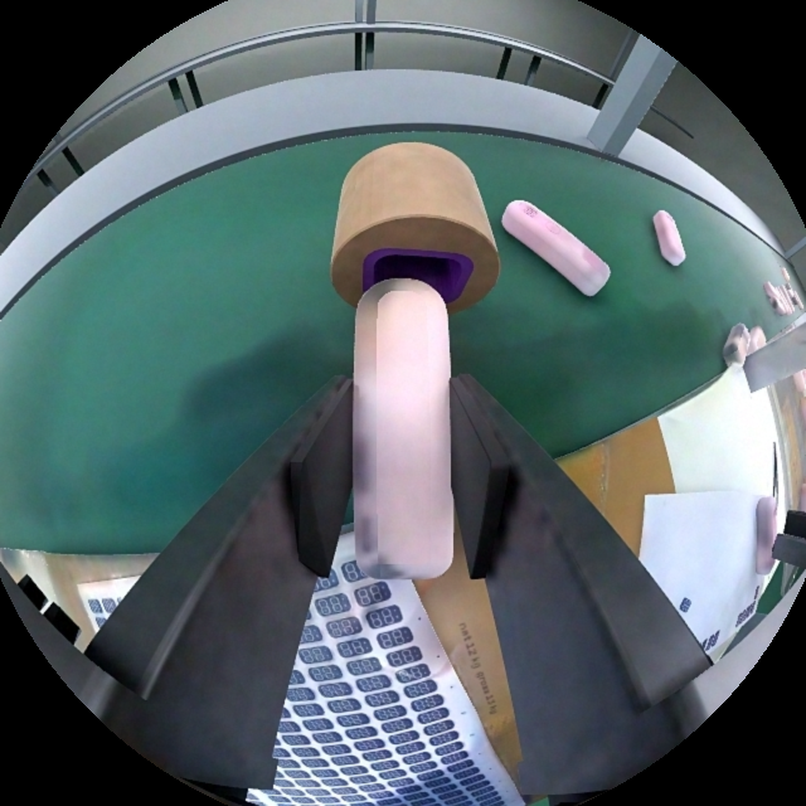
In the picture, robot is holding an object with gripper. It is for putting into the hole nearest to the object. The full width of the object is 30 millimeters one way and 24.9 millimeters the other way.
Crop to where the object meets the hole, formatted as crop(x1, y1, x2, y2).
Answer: crop(90, 210, 580, 700)
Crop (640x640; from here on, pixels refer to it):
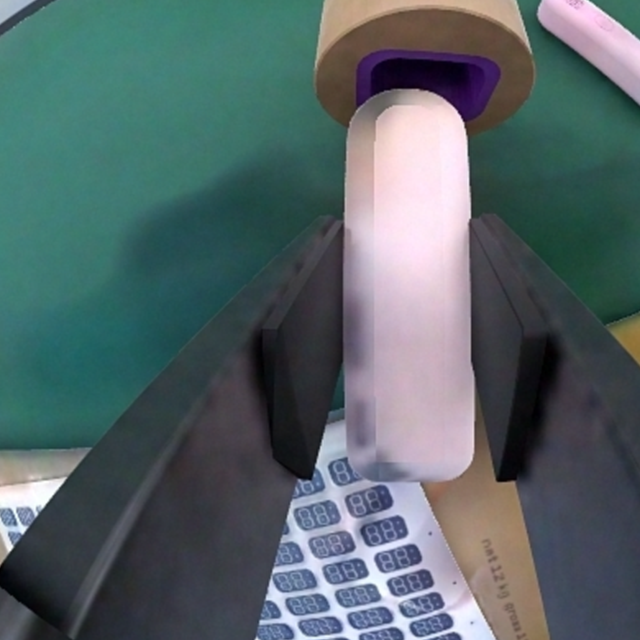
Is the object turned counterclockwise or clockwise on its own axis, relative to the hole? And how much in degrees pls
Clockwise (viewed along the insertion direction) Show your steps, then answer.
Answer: Across its leading end, its midline runs from (379, 103) to (432, 103)
Matched to the hole, that would run from (379, 102) to (432, 105)
So it's rolled about 6° counterclockwise
=> Counterclockwise, 6°
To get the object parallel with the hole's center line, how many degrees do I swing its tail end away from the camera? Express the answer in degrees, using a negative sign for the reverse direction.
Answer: -6
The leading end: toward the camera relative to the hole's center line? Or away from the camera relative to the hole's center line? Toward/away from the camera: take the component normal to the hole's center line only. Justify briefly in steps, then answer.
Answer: Leading end at (406, 103), hole at (425, 90)
Gap along the axis ≈ 3.0 mm
Pushed straight in, it lands at (405, 95)
Its miss has a component of 3.7 px away from the camera
Scale that way ≈ 2.15 px/mm
Offset = 3.7 / 2.15 = 1.7 mm
=> Away
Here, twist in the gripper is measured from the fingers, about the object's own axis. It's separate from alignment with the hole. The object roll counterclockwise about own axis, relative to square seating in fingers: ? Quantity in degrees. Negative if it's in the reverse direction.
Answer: -2
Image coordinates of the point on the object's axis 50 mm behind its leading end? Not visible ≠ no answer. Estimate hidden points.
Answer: (407, 287)
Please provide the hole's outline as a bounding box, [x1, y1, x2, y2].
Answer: [369, 58, 485, 117]
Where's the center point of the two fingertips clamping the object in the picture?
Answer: (408, 274)
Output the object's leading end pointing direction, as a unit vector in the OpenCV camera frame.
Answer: [-0.01, -0.99, 0.15]
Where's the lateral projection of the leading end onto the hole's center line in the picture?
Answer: (426, 98)
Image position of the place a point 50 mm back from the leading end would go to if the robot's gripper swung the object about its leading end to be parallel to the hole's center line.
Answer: (413, 284)
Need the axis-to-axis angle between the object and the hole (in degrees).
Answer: 6°
